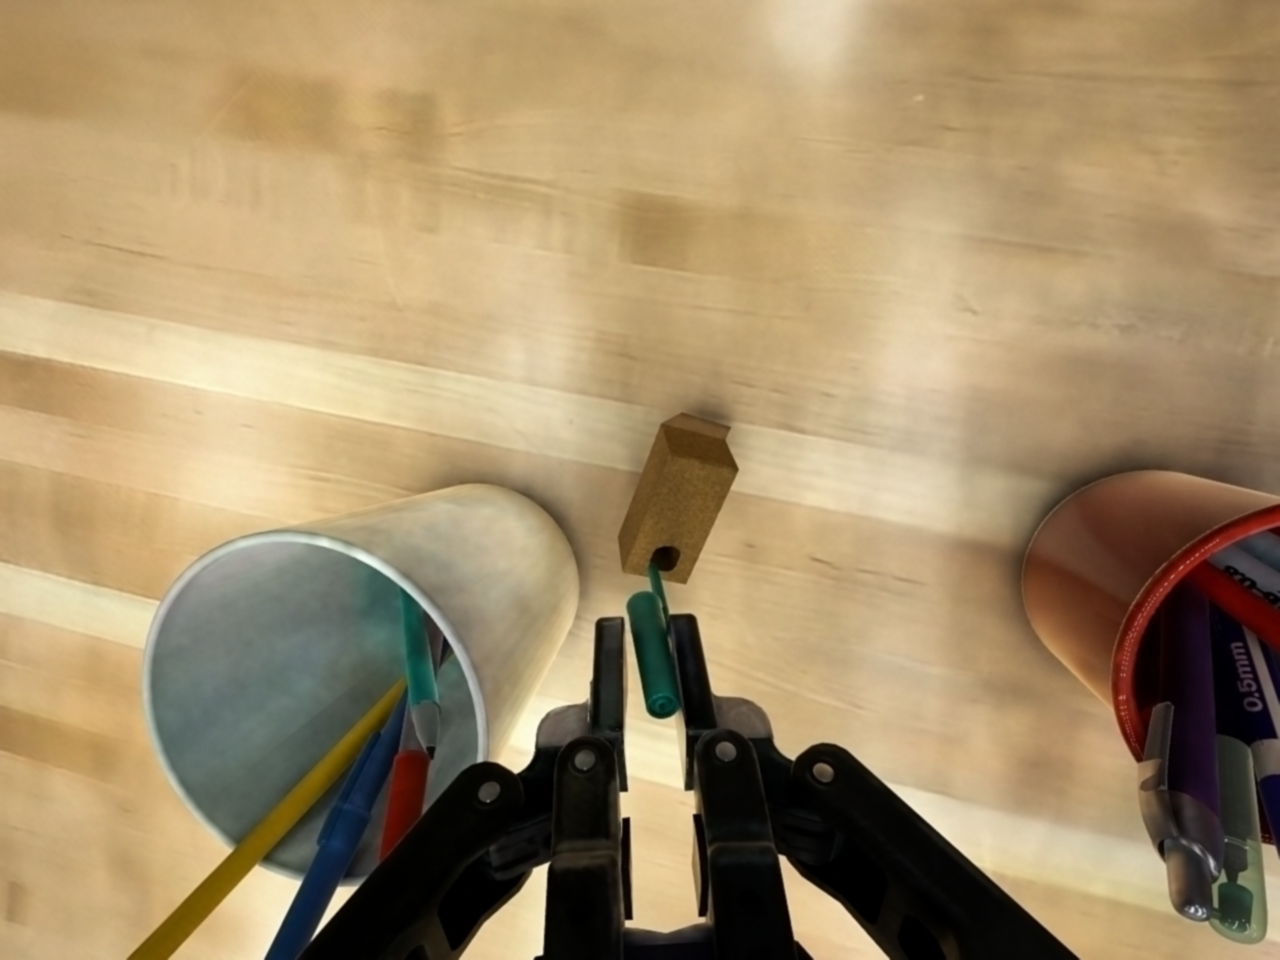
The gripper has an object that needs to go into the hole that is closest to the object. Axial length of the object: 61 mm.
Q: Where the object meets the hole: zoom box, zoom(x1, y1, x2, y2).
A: zoom(600, 510, 740, 650)
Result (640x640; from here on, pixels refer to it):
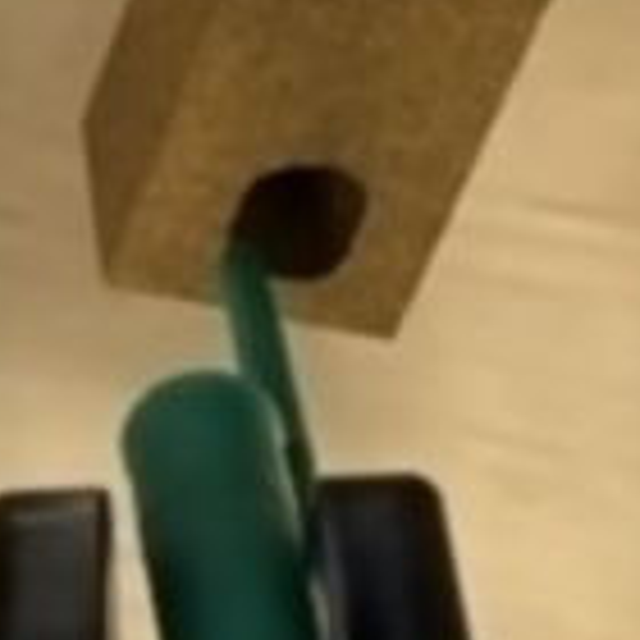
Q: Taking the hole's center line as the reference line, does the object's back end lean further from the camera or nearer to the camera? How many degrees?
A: Nearer, 7°
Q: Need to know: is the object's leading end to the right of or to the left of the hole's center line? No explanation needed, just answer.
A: Left
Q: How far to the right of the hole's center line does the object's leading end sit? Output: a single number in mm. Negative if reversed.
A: -4.5
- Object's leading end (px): (236, 254)
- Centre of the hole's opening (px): (297, 222)
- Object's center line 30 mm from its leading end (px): (292, 525)
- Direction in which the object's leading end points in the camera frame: [-0.09, -0.41, 0.91]
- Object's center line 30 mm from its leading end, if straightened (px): (298, 572)
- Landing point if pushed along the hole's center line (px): (232, 236)
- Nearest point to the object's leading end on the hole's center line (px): (301, 240)
